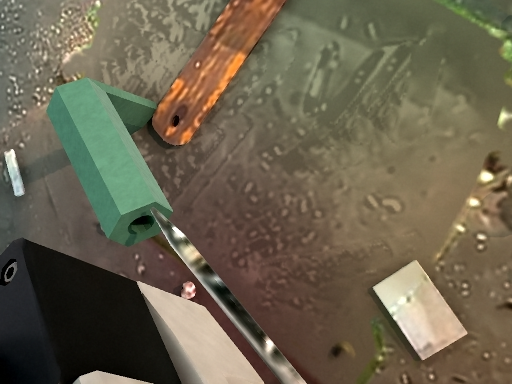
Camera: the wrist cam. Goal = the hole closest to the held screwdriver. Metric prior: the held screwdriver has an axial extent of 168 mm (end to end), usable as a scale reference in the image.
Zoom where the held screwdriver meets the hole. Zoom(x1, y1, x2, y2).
zoom(60, 120, 230, 290)
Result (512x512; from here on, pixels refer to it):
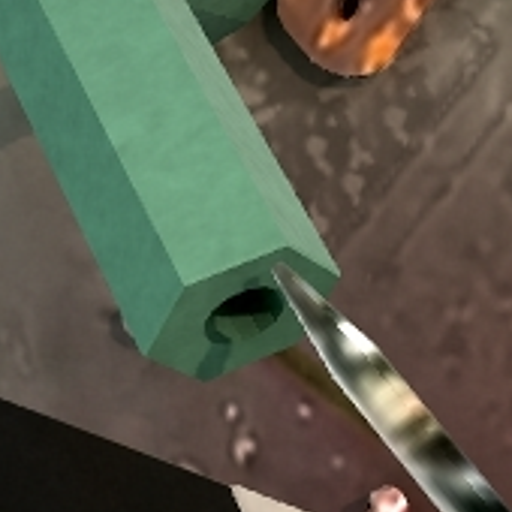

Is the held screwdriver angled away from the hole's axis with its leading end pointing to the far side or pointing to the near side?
near side

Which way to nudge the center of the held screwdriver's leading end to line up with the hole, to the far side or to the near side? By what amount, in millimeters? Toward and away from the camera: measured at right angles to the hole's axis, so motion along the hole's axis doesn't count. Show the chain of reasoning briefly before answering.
Leading end at [277, 266], hole at [244, 316]
Gap along the axis ≈ 2.3 mm
Pushed straight in, it lands at [268, 250]
Its miss has a component of 47.5 px to the near side
Scale that way ≈ 5.0 px/mm
Offset = 47.5 / 5.0 = 9.5 mm
Answer: far side, 9.5 mm

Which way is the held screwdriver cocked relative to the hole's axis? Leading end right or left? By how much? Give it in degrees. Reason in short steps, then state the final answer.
Leading end at [277, 266]
20 mm back along its center line: [390, 406]
If it were straight, that would be at [359, 417]
The difference has a component of 33.0 px right
At about 10.21 px/mm, that's 33.0 / 10.21 = 3.2 mm
Its tail end leans asin(3.2 / 20) = 9° that way, so its leading end points left
Answer: left, 9°

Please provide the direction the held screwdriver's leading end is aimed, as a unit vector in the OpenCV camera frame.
[-0.63, -0.69, 0.36]

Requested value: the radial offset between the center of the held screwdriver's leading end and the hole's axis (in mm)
11.0 mm
